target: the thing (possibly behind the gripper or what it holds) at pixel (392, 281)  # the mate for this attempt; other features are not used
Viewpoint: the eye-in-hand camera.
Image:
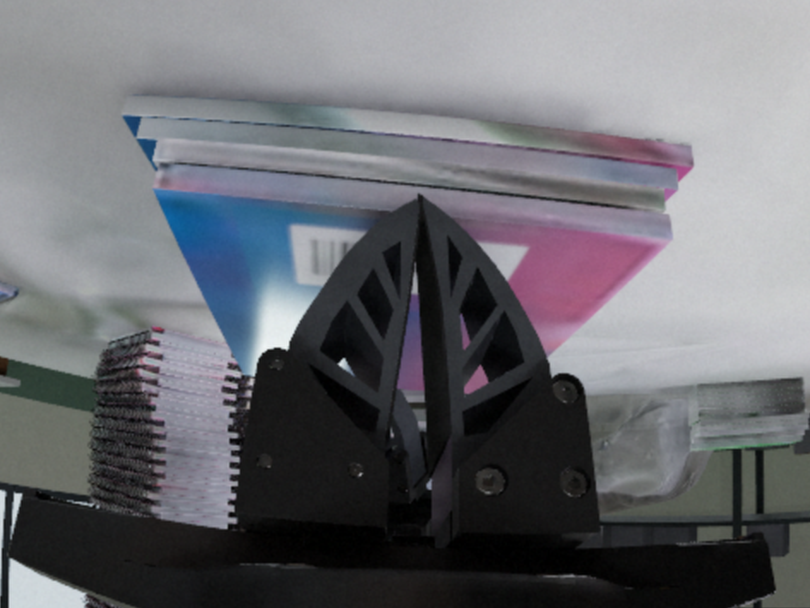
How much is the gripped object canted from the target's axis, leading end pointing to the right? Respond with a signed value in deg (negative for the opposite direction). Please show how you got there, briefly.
Leading end at (391, 312)
10 mm back along its center line: (390, 336)
If it were straight, that would be at (389, 337)
The difference has a component of 0.2 px to the right
At about 2.56 px/mm, that's 0.2 / 2.56 = 0.1 mm
Its tail end leans asin(0.1 / 10) = 1° that way, so its leading end points to the left
So: -1
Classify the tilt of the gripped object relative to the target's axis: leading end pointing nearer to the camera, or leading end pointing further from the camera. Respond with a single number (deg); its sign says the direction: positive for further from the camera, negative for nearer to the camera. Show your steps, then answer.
If it were straight, the gripped object would be seen about 76° from end-on
It's seen about 70° from end-on
Its tail end leans 76 - 70 = 6° nearer to the camera, so its leading end points further from the camera
So: 6
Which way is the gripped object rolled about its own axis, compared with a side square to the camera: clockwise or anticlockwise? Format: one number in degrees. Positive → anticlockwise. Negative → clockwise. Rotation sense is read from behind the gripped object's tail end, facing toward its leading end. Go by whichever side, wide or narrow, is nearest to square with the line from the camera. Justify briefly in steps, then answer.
Across its leading end, its midline runs from (215, 296) to (562, 325)
Square to the camera, that would run from (217, 300) to (565, 321)
So it's rolled about 4° clockwise
So: -4
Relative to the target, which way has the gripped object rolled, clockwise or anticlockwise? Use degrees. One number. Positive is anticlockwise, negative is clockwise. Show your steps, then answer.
Across its leading end, its midline runs from (215, 296) to (562, 325)
Matched to the target, that would run from (215, 296) to (563, 324)
So it's rolled about 1° clockwise
So: -1
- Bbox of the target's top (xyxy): [151, 159, 667, 340]
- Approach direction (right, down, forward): [0.04, -0.93, 0.36]
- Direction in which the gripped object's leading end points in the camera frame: [0.03, -0.89, 0.45]
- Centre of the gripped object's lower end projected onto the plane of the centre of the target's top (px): (394, 273)
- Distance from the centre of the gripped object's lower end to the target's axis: 11.4 mm
